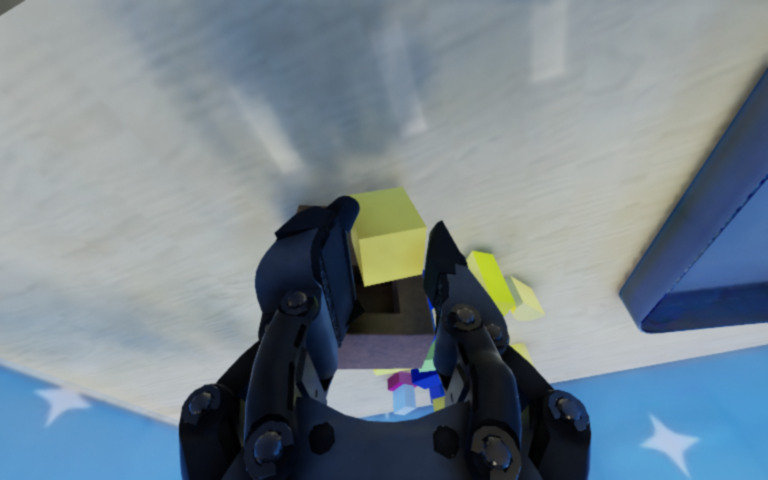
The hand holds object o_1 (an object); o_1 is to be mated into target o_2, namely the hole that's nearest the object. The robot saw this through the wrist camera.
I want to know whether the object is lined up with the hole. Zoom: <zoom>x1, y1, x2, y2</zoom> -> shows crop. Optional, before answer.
<zoom>260, 160, 450, 350</zoom>
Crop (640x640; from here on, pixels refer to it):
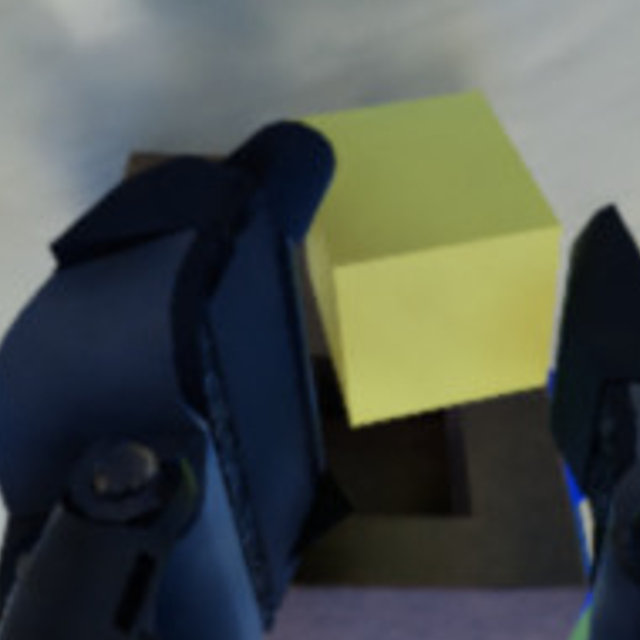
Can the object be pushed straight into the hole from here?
No. Swing the object's tail end 7° right, pivoting on its leading end. Turn it 12° clockwise, as seen from its tail end. Shift the object 4.7 mm left and 0.8 mm to the near side. Then slide it straight in.
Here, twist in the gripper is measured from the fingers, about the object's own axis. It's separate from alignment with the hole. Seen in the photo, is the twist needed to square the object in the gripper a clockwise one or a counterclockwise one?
It's a clockwise twist.
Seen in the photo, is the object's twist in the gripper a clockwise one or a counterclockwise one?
It's a counterclockwise twist.
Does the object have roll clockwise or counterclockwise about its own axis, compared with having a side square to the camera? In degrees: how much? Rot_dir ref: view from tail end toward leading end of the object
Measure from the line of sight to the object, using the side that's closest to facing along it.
Counterclockwise, 14°
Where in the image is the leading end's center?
[420, 325]
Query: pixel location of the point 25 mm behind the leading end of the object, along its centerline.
[417, 188]
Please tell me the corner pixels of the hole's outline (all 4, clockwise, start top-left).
[292, 354], [455, 359], [473, 517], [283, 515]
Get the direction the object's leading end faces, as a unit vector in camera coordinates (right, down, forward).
[0.02, 0.74, 0.67]
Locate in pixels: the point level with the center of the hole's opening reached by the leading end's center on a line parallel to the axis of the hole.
[405, 430]
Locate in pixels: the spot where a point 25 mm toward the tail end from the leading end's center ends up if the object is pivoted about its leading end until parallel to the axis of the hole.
[440, 188]
